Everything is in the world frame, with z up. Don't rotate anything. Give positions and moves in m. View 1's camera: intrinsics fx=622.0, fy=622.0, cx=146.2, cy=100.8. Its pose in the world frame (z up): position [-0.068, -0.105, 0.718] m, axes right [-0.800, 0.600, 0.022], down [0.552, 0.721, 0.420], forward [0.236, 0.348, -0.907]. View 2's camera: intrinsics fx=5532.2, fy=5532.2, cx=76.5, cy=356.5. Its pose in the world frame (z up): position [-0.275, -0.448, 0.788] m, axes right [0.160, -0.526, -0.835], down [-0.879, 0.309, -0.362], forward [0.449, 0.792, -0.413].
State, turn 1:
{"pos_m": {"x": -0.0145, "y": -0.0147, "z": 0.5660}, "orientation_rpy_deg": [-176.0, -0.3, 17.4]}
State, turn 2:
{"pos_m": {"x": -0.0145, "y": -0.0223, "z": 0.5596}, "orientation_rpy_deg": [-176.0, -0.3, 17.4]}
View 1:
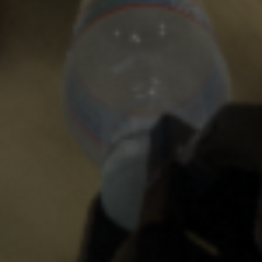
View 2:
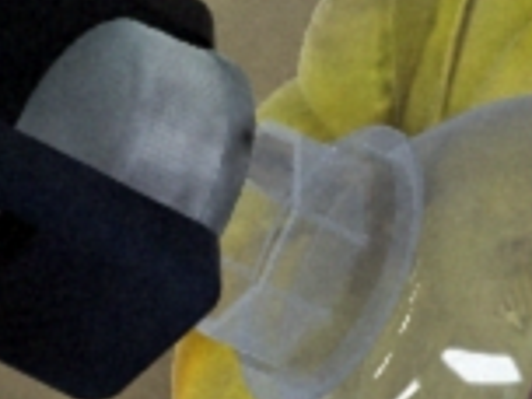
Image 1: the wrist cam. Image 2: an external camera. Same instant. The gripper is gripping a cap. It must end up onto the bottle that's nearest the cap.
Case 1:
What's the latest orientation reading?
[-176.0, -0.3, 17.4]
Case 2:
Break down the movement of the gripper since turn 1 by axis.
{"x": 0.0000, "y": -0.0076, "z": -0.0064}
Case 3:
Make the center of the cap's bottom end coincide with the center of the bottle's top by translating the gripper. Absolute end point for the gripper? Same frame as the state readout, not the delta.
{"x": -0.0150, "y": -0.0228, "z": 0.5517}
